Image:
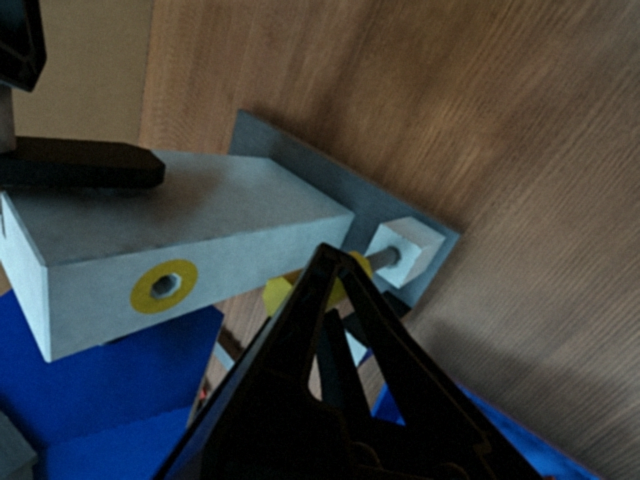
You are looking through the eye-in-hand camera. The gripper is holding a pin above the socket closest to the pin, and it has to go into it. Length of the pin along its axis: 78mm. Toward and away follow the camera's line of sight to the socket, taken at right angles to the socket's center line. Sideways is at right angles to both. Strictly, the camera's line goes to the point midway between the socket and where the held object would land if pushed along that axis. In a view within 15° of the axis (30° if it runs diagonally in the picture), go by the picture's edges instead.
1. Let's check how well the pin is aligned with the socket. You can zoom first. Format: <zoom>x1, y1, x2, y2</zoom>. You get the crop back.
<zoom>330, 220, 430, 320</zoom>
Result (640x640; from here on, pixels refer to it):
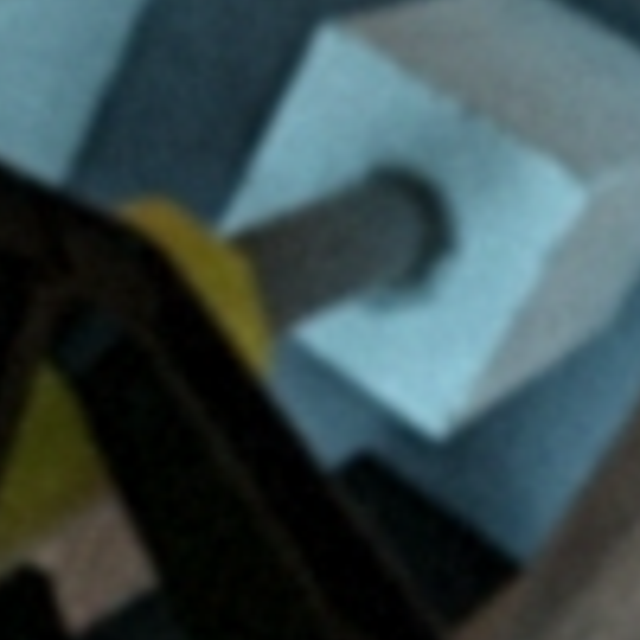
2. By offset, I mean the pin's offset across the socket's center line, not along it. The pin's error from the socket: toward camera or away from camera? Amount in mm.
Toward camera, 1.7 mm.
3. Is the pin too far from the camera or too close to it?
Too close to the camera, by 1.7 mm.
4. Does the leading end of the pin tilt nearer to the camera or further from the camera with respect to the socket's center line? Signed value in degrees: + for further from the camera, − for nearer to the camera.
0
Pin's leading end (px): (397, 220)
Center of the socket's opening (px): (381, 230)
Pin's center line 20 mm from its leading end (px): (275, 274)
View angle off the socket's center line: 27°
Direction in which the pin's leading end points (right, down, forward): [0.61, -0.15, 0.78]
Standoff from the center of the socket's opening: 0.2 mm
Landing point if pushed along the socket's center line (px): (398, 219)
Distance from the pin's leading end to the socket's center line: 1.7 mm
